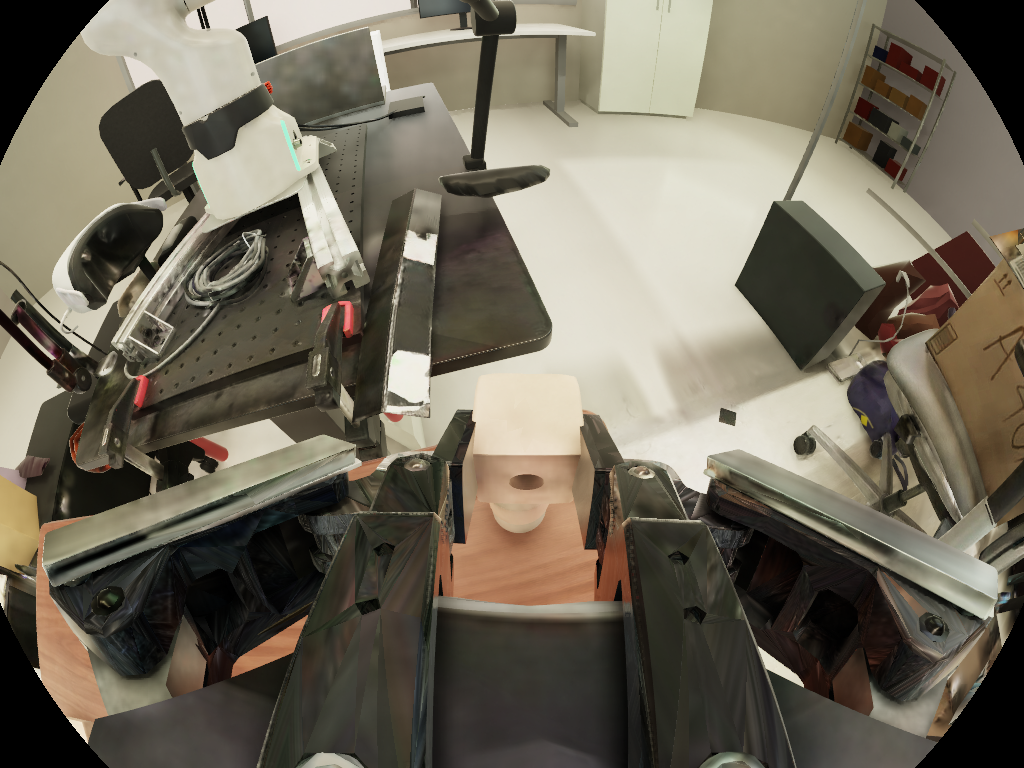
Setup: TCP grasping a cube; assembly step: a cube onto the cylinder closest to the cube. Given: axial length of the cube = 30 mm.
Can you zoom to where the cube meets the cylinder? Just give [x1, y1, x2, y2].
[420, 390, 610, 580]
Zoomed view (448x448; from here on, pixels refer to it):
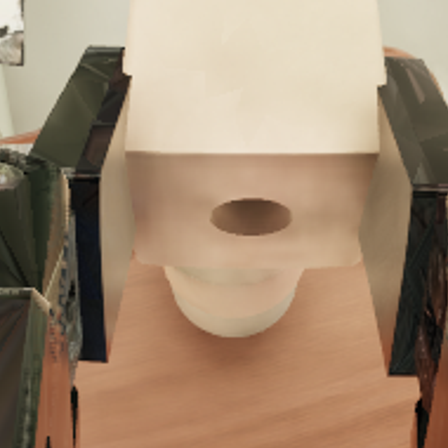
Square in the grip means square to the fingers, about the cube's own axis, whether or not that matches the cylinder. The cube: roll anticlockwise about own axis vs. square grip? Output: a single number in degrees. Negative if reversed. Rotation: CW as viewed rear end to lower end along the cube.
1.3
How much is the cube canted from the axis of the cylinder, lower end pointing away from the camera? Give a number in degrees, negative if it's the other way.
-9.2
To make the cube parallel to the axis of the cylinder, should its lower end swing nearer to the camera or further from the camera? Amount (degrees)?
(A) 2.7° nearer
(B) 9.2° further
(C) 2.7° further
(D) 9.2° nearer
B
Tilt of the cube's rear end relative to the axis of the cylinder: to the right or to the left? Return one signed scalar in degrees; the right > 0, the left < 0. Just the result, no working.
1.4
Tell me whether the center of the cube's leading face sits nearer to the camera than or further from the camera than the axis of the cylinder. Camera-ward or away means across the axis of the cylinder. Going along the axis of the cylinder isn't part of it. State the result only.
Nearer
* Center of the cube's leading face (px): [249, 179]
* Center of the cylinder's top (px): [231, 202]
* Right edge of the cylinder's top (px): [318, 199]
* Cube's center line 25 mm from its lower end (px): [253, 74]
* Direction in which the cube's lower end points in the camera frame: [0.01, 0.67, 0.75]
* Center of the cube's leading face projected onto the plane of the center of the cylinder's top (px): [249, 231]
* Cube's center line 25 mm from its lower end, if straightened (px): [249, 104]
